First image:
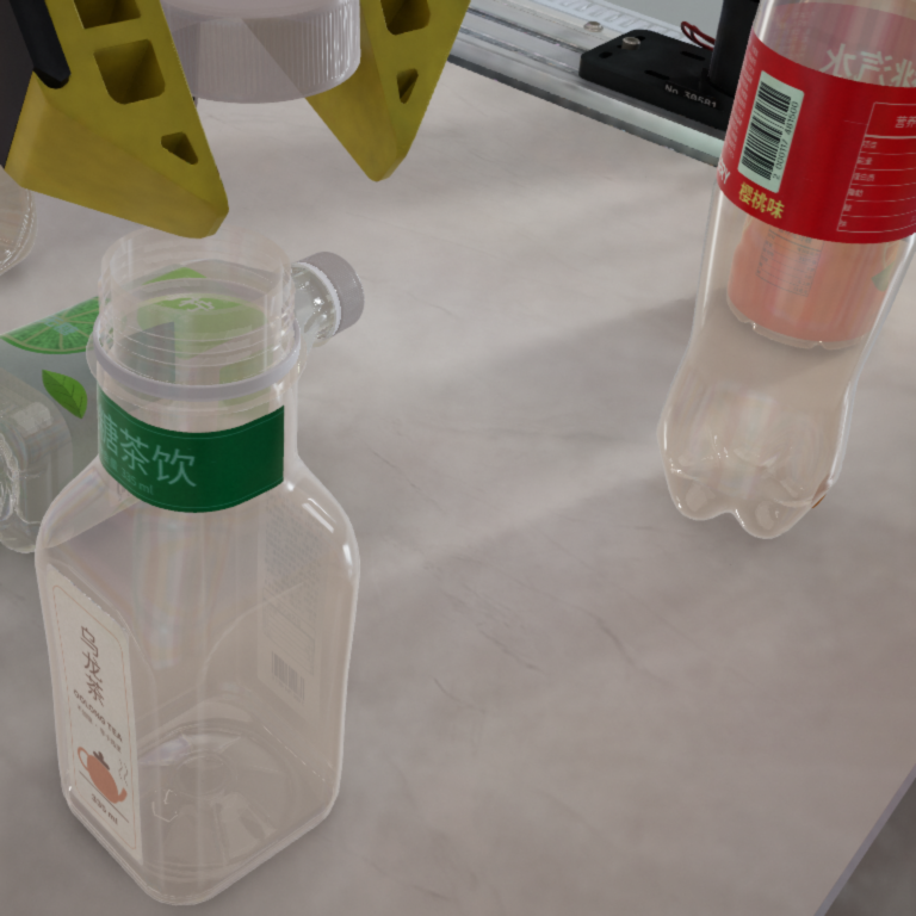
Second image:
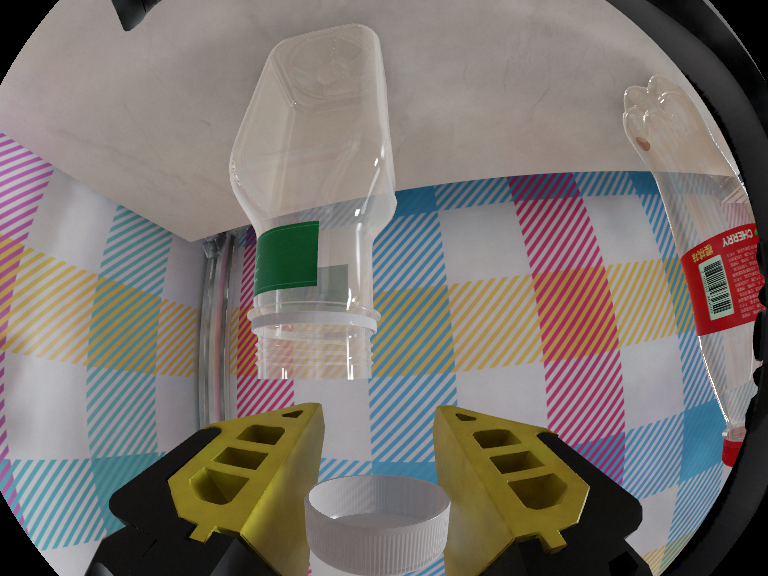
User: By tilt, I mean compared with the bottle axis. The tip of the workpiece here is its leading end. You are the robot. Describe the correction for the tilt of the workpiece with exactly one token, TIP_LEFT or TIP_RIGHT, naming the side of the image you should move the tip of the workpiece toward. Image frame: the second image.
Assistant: TIP_LEFT
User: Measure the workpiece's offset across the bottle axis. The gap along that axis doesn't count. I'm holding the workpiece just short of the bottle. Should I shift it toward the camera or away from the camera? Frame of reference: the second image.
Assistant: I should shift it away from the camera.
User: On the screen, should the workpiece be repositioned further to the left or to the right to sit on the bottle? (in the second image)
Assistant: It should be repositioned further to the left.
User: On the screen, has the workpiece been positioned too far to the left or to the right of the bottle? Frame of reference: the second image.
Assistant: It has been positioned too far to the right.
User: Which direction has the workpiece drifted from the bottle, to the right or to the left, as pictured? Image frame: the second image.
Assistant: It has drifted to the right.
